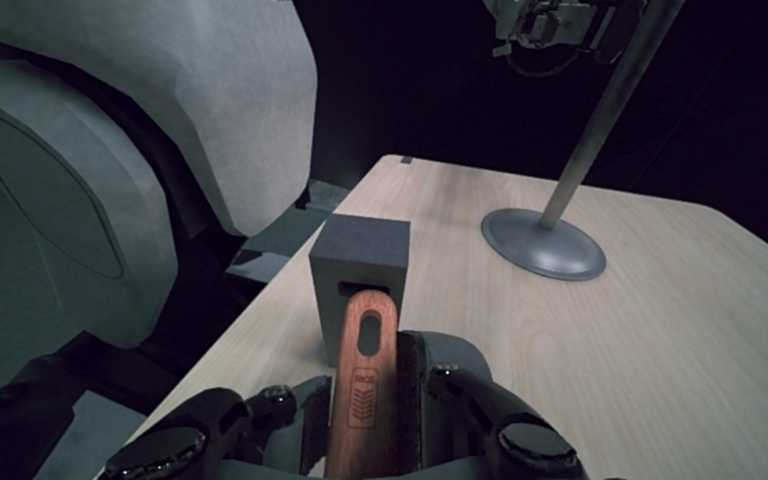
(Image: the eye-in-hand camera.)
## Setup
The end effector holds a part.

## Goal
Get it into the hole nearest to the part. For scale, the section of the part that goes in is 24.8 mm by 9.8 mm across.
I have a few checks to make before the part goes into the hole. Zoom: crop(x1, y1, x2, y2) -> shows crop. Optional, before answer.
crop(220, 170, 530, 480)
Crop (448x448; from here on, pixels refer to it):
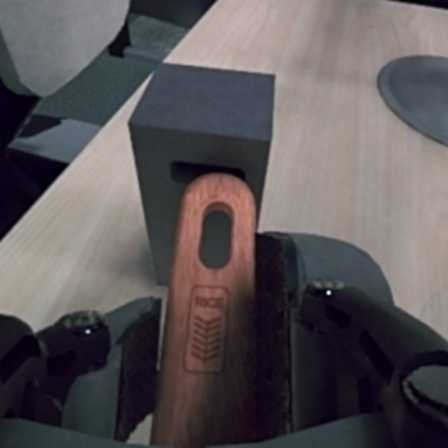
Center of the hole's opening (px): [207, 176]
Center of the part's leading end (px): [220, 176]
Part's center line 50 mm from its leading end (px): [207, 349]
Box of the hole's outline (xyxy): [169, 160, 245, 190]
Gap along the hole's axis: 1.9 mm
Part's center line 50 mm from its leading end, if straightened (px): [189, 336]
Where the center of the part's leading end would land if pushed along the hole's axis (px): [221, 172]
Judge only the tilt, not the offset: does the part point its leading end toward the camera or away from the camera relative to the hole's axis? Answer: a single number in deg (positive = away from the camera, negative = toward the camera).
-17
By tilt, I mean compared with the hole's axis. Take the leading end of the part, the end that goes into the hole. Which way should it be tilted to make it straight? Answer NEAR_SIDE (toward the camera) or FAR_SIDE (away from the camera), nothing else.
FAR_SIDE
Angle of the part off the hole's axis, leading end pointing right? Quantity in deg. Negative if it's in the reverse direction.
-7
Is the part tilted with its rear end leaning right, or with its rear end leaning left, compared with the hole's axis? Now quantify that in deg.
Right, 7°
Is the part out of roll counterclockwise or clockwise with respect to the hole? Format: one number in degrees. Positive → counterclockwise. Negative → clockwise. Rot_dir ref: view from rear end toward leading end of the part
-2
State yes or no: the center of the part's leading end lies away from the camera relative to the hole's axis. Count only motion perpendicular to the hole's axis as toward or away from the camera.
No
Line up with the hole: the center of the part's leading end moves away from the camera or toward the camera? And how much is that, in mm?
Away, 3.5 mm
